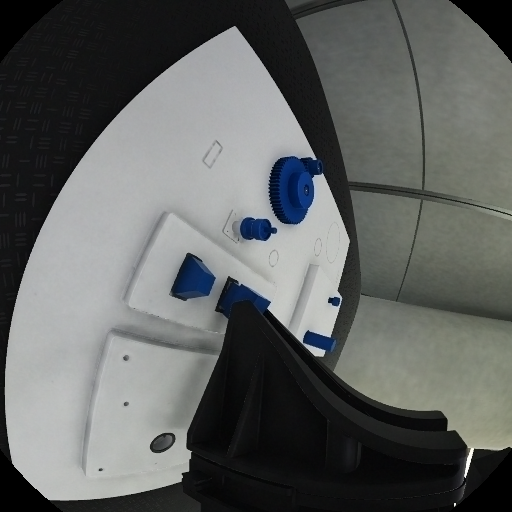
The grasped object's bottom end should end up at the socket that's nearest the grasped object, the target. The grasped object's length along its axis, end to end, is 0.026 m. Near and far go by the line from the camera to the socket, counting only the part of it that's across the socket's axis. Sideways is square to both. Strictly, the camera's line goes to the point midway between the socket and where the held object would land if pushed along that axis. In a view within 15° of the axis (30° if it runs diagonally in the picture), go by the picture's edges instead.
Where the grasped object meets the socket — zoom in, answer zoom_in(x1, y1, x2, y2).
zoom_in(160, 240, 260, 340)
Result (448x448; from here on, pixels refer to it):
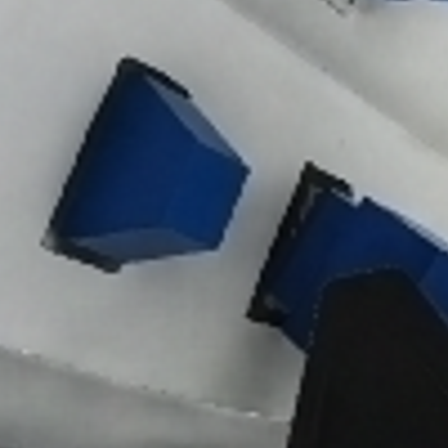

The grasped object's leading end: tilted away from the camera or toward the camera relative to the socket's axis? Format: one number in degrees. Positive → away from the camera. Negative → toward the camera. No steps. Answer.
8

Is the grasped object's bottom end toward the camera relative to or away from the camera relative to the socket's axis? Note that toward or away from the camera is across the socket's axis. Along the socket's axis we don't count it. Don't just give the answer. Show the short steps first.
Leading end at (312, 244), socket at (309, 253)
Gap along the axis ≈ 2.8 mm
Pushed straight in, it lands at (298, 239)
Its miss has a component of 14.5 px toward the camera
Scale that way ≈ 4.67 px/mm
Offset = 14.5 / 4.67 = 3.1 mm
=> toward

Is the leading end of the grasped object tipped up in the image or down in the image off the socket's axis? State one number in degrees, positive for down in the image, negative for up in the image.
-14

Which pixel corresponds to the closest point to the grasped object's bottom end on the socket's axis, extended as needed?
(322, 258)
